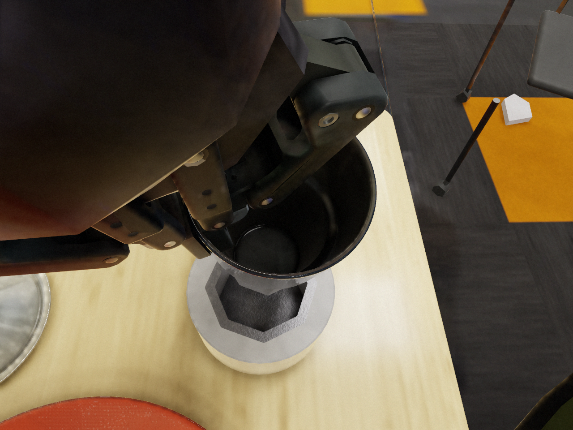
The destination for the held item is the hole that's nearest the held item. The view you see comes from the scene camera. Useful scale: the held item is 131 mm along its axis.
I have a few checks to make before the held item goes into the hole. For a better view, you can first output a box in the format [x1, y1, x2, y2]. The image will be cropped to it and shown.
[100, 60, 430, 390]
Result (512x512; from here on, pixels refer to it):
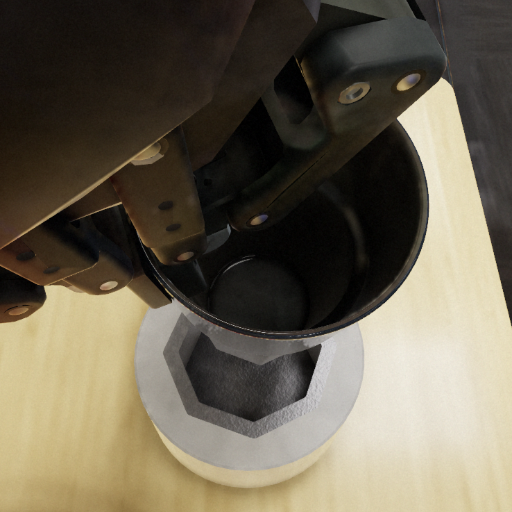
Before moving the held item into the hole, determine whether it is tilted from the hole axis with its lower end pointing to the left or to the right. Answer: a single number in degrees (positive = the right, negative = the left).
-2
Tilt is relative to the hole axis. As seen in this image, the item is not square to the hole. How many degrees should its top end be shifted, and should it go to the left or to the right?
2 degrees, to the left
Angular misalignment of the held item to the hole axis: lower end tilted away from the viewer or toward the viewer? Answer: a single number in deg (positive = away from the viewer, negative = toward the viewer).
11
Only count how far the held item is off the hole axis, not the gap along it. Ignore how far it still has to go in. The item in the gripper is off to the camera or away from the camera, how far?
Away from the camera, 19 mm.
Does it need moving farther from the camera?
No.
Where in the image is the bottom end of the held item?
(258, 305)
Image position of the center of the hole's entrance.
(251, 349)
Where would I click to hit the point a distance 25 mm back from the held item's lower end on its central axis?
(260, 291)
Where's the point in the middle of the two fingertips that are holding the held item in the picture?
(170, 270)
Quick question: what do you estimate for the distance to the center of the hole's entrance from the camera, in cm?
27.2 cm
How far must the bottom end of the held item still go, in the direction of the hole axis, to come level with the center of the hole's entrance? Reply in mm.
5 mm
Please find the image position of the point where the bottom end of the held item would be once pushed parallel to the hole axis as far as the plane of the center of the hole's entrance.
(257, 310)
